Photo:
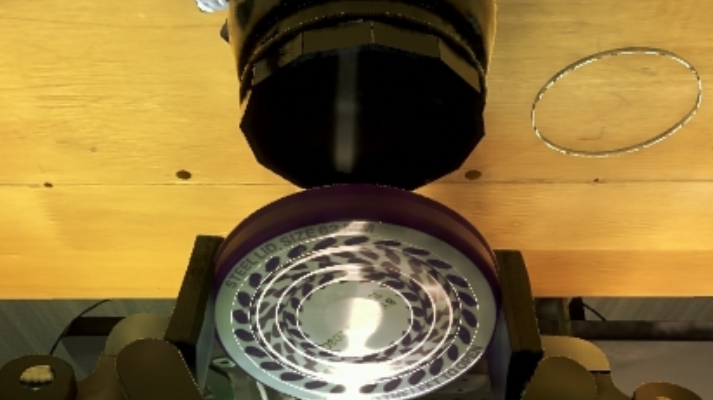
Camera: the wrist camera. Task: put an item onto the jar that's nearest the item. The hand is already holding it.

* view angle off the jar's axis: 52°
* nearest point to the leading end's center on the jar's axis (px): [365, 267]
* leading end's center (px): [354, 292]
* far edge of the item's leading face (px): [356, 380]
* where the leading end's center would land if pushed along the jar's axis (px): [353, 160]
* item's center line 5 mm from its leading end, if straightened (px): [354, 312]
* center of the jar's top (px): [363, 130]

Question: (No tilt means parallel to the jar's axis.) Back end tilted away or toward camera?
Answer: toward
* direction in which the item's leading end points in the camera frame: [0.01, -0.65, 0.76]

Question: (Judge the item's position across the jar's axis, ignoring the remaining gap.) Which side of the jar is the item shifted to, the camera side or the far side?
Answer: The far side, 12.1 mm.
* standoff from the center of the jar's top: 37.8 mm
